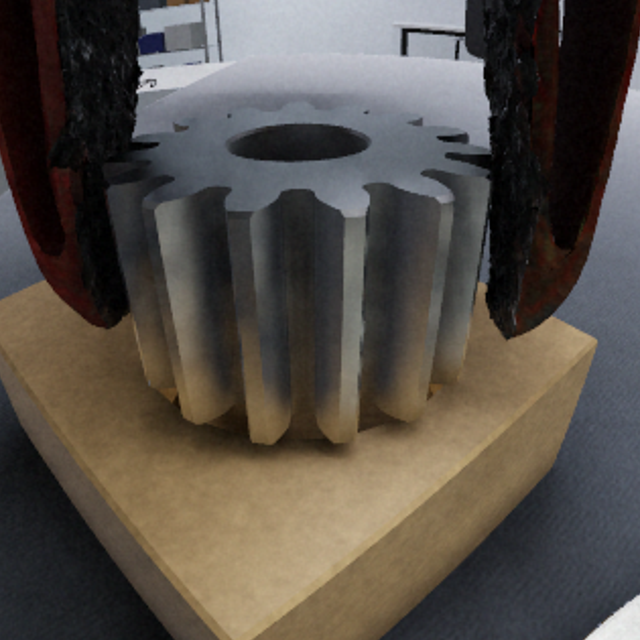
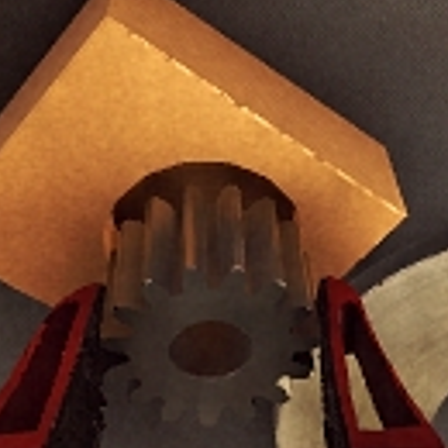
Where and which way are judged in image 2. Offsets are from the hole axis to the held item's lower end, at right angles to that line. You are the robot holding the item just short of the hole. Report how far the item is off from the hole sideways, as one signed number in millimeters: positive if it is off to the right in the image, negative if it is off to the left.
+1 mm

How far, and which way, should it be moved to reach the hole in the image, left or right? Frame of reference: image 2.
1 mm left

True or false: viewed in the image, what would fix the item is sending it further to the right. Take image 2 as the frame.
False

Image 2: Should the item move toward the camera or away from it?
toward
